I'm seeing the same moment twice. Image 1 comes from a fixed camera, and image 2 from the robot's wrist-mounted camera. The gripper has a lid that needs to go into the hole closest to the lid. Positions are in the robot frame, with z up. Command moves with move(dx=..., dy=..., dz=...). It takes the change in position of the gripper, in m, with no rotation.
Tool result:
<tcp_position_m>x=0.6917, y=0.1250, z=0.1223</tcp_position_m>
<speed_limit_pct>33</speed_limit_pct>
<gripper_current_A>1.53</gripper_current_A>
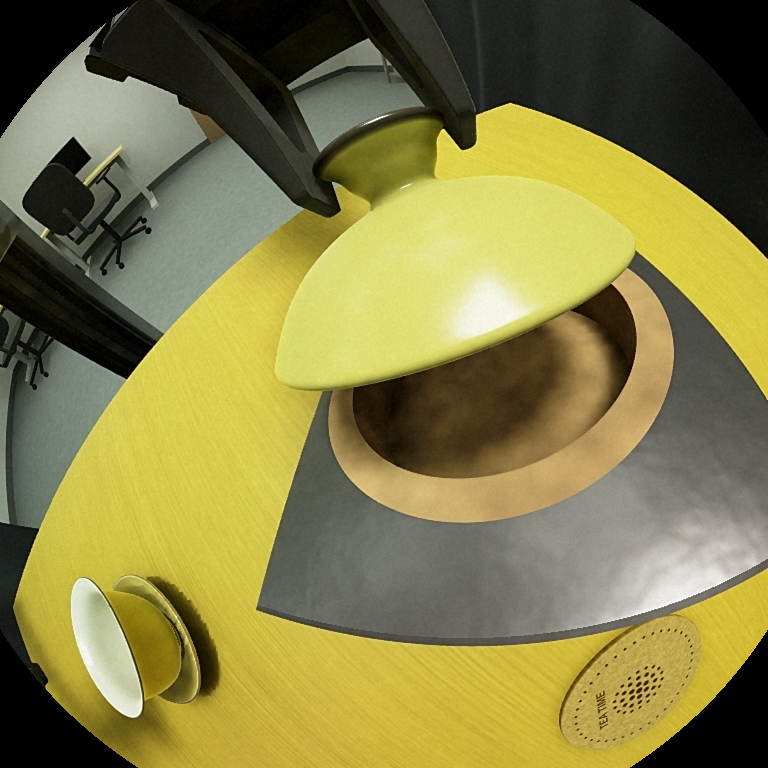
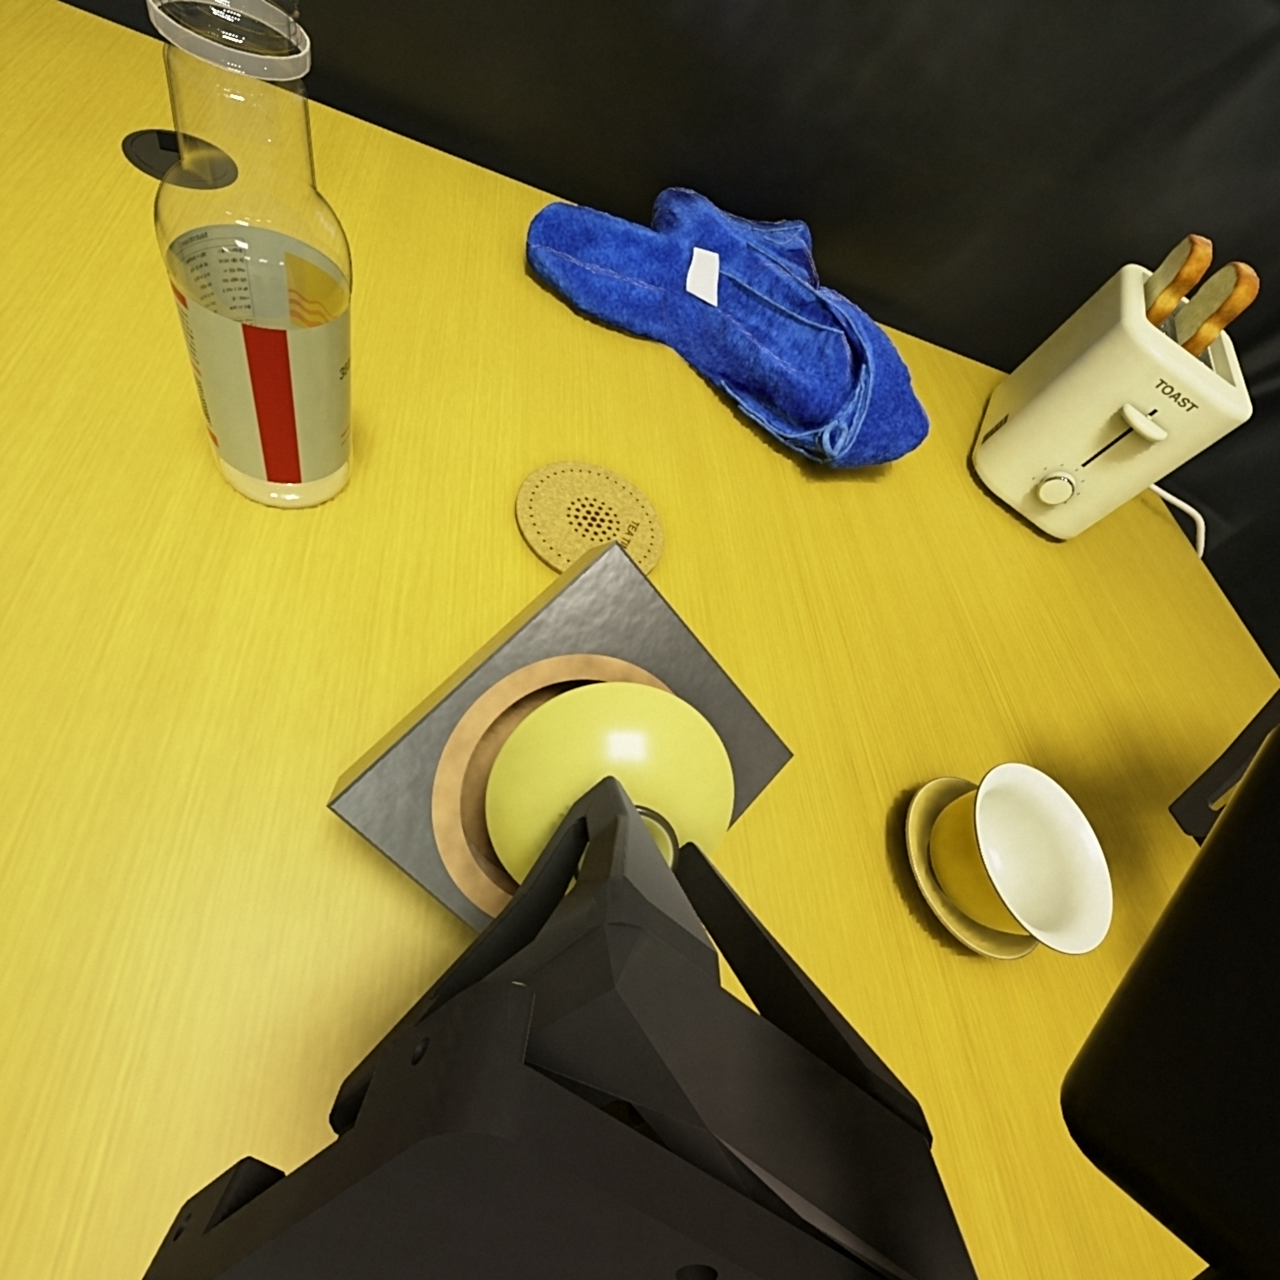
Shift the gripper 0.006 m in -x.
move(dx=-0.0060, dy=0.0000, dz=0.0000)
